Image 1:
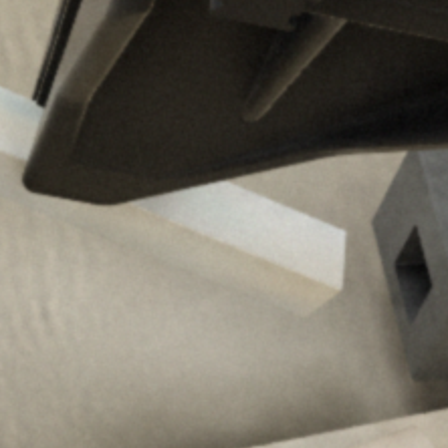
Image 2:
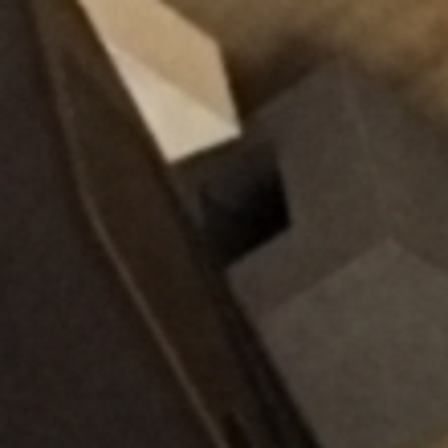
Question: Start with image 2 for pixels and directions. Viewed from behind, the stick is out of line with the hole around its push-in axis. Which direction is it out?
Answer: Clockwise
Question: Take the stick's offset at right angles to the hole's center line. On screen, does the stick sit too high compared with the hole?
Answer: Yes
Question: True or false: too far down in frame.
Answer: False
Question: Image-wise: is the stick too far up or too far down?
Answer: Too far up
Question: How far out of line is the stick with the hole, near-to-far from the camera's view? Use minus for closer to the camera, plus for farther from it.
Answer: +2 mm
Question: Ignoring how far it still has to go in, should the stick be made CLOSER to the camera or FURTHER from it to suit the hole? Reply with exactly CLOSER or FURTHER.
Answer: CLOSER
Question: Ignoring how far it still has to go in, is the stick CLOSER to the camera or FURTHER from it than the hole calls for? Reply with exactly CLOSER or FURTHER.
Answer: FURTHER
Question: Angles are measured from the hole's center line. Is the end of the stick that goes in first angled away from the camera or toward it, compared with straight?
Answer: away
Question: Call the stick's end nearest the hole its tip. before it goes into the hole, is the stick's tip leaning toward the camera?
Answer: no
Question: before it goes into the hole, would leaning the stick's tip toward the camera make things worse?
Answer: no
